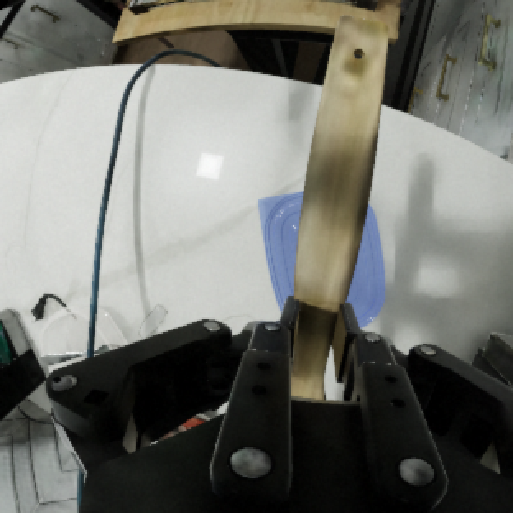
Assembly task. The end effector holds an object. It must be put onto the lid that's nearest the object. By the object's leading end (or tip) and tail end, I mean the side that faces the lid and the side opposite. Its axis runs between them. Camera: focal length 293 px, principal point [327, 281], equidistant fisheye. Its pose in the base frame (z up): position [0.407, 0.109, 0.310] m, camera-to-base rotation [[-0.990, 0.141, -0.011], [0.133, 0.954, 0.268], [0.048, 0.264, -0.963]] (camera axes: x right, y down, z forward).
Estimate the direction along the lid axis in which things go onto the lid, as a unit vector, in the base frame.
[0.00, 0.00, -1.00]

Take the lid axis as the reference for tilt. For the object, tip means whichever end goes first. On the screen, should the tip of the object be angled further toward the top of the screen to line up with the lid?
No

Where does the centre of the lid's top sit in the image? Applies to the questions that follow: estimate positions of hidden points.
[326, 265]

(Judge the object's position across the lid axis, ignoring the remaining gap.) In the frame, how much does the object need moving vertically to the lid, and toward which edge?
17.6 mm, toward the bottom edge

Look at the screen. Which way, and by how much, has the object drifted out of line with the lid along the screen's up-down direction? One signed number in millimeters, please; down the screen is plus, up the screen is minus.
-17.6 mm

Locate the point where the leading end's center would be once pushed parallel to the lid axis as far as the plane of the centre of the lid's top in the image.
[310, 248]

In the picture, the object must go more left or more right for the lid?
More right

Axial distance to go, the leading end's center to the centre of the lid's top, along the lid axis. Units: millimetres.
Hard to tell from nearly end-on: roughly 164 to 196 mm. A look from the side would help.

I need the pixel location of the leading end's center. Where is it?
[308, 306]

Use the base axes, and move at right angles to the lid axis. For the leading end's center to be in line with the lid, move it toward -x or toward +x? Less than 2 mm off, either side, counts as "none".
-x

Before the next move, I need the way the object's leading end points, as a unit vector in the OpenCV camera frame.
[-0.02, -0.35, 0.94]

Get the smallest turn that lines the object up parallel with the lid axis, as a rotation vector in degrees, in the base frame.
[5, -2, 0]
